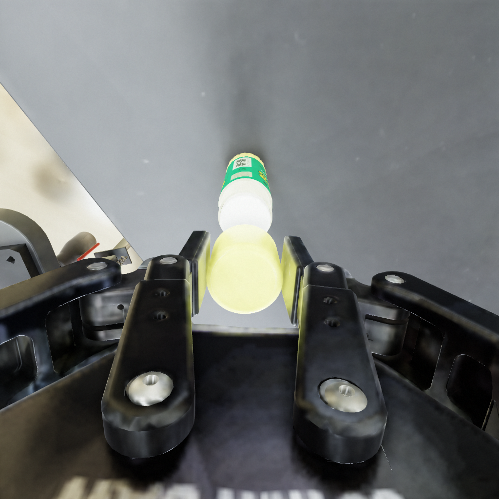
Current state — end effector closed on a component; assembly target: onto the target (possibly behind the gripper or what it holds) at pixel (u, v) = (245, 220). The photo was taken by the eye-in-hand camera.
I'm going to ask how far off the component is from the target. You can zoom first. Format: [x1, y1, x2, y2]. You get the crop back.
[170, 150, 350, 330]
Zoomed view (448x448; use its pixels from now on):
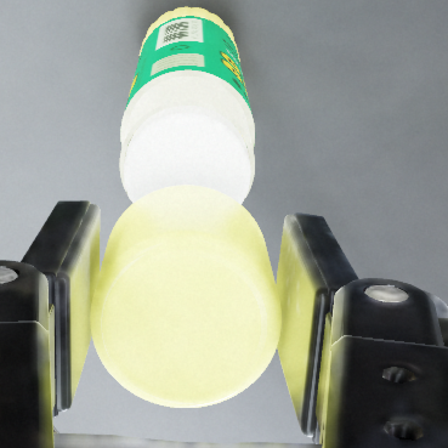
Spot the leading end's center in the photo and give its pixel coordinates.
[186, 263]
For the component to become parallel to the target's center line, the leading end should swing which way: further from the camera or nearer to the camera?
Nearer
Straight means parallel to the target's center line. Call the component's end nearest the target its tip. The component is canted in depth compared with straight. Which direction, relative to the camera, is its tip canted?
Away from the camera
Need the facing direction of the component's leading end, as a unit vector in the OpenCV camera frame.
[-0.01, -0.33, 0.95]
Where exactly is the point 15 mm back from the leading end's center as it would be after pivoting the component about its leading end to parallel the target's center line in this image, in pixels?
[185, 301]
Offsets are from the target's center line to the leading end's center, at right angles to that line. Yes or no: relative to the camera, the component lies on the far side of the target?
Yes
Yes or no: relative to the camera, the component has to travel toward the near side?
Yes
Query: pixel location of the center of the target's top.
[187, 175]
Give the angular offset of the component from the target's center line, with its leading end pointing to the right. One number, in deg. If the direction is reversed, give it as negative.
-0.1
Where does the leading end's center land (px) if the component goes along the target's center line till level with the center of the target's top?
[186, 241]
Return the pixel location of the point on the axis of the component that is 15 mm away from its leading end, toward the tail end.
[186, 292]
